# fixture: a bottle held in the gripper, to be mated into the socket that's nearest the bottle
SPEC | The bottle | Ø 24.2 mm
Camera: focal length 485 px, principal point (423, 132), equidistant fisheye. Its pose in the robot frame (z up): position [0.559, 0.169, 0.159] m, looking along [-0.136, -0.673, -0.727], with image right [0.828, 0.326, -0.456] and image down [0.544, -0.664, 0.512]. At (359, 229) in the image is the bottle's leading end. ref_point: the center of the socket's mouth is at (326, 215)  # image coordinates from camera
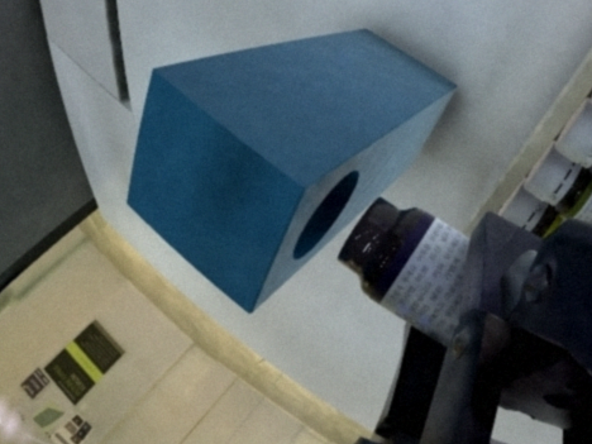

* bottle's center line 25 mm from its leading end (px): (449, 287)
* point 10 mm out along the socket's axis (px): (358, 238)
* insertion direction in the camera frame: [-0.83, -0.54, 0.14]
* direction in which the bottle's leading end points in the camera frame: [-0.84, -0.53, 0.11]
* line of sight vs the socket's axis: 78.3°
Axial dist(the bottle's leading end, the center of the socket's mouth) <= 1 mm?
no
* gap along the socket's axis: 10.2 mm
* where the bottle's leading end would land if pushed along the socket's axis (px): (324, 204)
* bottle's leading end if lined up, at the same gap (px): (358, 238)
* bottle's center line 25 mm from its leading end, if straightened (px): (448, 289)
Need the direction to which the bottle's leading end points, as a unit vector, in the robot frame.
[-1.00, 0.00, 0.03]
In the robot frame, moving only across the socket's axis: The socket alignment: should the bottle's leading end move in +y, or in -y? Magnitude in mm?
-y, 9.5 mm
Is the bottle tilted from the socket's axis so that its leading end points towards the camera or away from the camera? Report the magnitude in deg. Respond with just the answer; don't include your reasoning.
towards, 0.9°
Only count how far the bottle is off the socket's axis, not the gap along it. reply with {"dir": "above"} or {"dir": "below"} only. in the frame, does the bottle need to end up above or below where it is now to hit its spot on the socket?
{"dir": "below"}
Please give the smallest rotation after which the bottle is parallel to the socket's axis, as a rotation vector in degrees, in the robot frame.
[0, -2, 0]
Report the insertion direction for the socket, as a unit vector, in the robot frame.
[-1.00, 0.00, 0.00]
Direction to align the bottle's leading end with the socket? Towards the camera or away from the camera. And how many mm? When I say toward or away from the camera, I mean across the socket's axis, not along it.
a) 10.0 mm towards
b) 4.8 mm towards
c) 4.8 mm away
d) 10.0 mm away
d
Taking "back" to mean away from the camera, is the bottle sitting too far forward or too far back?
too far forward
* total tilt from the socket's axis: 1.7°
